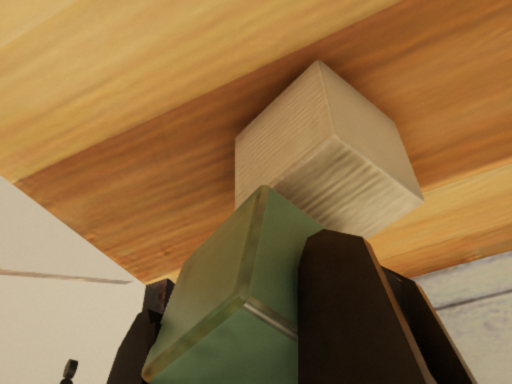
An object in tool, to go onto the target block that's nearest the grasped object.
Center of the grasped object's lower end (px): (277, 262)
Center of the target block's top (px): (329, 212)
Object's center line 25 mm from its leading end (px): (261, 366)
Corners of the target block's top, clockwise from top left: (232, 220), (336, 136), (428, 204), (324, 268)
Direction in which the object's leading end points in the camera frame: [0.14, -0.56, 0.81]
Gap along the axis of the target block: 9 mm
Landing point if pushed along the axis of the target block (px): (274, 227)
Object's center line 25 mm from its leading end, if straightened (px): (286, 383)
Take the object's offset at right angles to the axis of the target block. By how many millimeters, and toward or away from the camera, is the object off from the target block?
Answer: 3 mm away from the camera.
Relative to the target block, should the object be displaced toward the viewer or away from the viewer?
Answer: Toward the viewer
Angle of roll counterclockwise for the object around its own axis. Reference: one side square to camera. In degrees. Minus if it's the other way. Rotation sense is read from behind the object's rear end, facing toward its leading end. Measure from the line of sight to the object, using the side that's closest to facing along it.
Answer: -33
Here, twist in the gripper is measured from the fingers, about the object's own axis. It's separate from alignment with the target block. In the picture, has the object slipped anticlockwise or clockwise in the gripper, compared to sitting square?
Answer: anticlockwise
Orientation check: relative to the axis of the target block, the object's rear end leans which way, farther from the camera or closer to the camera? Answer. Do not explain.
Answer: Closer
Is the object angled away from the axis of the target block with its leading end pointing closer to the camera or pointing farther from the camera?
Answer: Farther
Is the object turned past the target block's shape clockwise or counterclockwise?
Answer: counterclockwise
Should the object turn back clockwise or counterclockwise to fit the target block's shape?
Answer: clockwise
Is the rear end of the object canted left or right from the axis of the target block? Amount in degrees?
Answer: Left, 8°
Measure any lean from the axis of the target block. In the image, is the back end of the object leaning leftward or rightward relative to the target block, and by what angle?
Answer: Leftward, 8°
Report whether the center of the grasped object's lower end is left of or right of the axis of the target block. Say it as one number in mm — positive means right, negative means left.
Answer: -12
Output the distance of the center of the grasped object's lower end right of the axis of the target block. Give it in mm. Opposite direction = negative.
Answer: -12
